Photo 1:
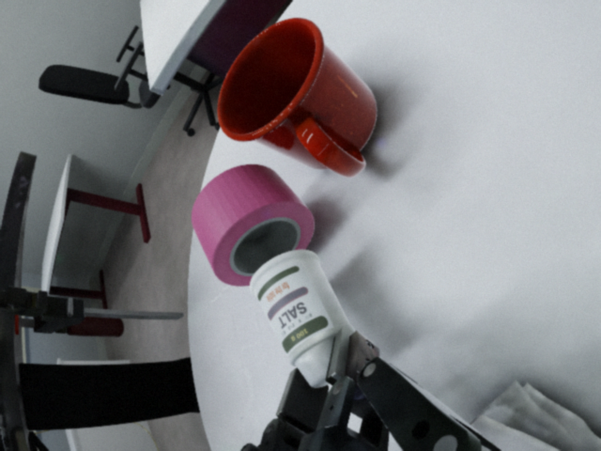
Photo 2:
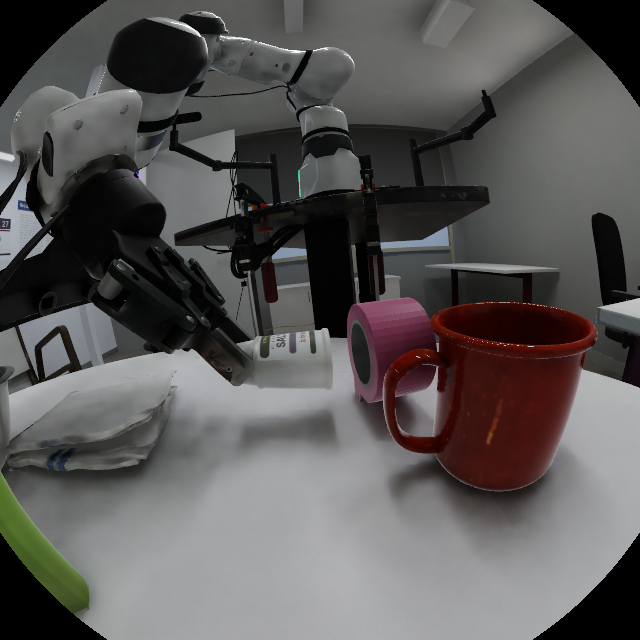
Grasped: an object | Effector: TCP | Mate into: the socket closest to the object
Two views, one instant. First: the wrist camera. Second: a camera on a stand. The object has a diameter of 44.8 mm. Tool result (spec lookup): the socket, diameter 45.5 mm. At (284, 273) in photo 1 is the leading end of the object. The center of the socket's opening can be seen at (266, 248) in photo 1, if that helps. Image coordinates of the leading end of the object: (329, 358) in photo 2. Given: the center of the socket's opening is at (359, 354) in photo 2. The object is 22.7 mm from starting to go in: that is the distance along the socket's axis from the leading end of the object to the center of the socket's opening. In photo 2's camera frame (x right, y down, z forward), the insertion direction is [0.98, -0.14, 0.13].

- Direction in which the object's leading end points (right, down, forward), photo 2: [1.00, -0.07, 0.05]
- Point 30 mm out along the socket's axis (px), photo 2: (319, 360)
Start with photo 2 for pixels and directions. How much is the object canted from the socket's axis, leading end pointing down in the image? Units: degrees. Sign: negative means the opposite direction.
4
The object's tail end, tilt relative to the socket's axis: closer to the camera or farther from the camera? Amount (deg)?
4° farther
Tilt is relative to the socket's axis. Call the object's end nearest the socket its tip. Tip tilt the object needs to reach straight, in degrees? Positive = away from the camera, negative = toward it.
+4°
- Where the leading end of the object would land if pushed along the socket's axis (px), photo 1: (266, 247)
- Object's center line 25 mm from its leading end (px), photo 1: (302, 308)
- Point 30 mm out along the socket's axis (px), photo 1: (290, 283)
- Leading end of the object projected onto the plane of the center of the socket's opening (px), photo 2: (360, 353)
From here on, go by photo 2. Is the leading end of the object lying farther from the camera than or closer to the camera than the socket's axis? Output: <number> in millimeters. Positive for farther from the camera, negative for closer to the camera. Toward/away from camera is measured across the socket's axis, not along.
-0.8
